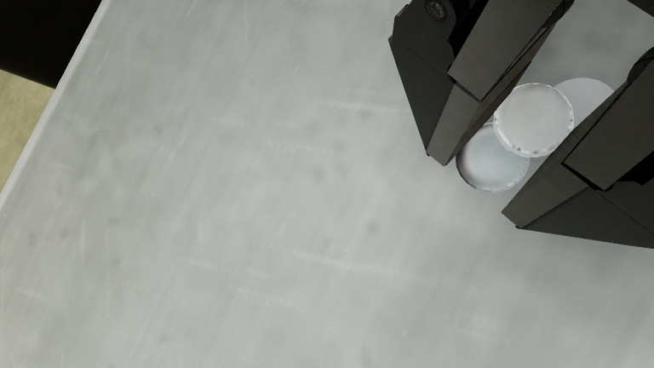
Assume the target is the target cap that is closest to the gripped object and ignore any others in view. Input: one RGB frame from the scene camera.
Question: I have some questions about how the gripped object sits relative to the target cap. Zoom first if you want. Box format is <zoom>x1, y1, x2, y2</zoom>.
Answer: <zoom>424, 40, 654, 270</zoom>
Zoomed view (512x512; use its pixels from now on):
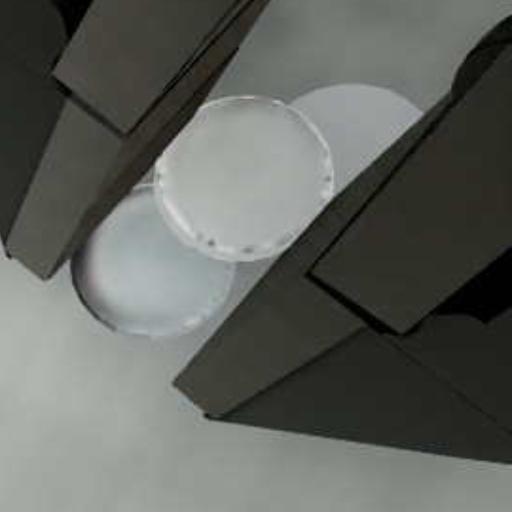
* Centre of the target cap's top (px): (151, 259)
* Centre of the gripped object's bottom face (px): (240, 180)
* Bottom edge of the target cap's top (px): (154, 339)
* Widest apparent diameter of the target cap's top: 168 px
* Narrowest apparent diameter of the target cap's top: 156 px
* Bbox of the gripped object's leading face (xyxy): [153, 101, 329, 261]
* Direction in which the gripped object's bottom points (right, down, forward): [0.24, 0.14, 0.96]
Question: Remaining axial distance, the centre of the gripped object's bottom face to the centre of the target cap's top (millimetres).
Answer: Hard to tell from nearly end-on: probably 0 to 15 mm. A look from the side would help.
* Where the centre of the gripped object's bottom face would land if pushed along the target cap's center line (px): (237, 187)
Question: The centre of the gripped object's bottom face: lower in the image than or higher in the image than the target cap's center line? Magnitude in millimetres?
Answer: 8.1 mm higher
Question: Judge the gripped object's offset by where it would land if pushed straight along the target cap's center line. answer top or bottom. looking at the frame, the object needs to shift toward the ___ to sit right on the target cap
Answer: bottom
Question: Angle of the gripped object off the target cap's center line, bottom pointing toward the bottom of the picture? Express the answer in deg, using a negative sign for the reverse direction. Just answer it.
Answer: 1
